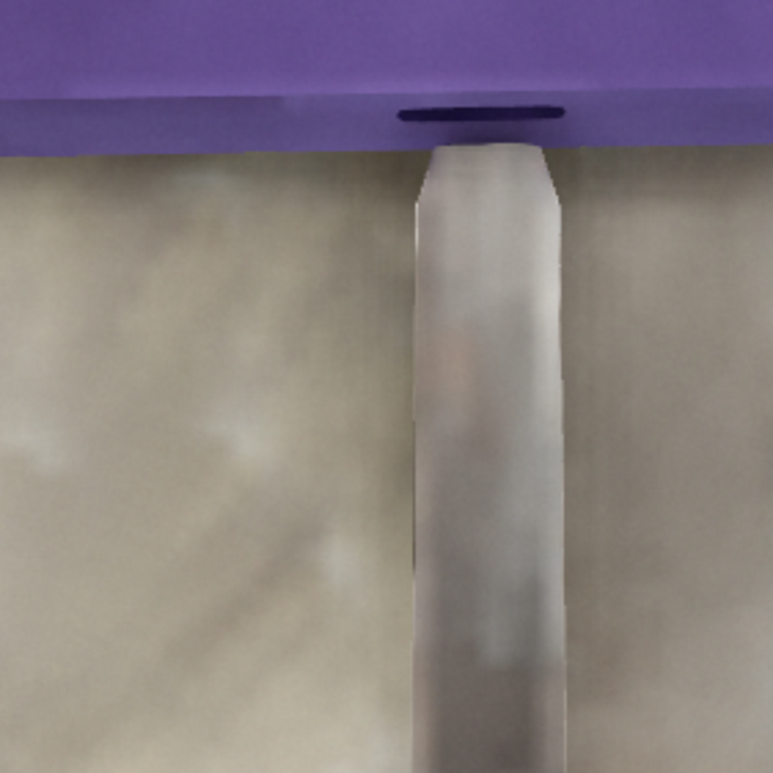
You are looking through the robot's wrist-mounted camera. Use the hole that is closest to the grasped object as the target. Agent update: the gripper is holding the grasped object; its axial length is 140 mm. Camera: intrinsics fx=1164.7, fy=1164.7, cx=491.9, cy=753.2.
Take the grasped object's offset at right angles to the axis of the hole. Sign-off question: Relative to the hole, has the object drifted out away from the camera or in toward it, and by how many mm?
Out away from the camera, 4 mm
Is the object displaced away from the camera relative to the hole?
Yes
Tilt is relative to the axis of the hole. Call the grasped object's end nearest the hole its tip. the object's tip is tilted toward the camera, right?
yes
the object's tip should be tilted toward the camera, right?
no
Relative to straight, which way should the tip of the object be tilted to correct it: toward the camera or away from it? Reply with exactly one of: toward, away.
away
